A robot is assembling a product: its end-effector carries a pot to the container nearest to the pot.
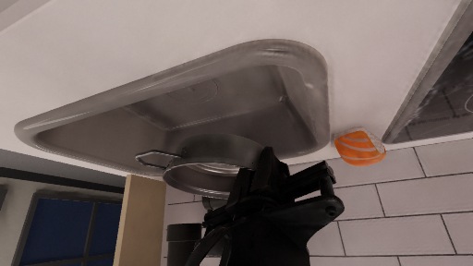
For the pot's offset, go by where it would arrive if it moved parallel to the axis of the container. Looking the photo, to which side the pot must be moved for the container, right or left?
Left
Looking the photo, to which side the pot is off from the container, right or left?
Right
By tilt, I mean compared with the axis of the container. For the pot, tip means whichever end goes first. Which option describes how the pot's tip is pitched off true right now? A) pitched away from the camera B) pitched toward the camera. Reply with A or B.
A
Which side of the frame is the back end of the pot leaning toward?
Left
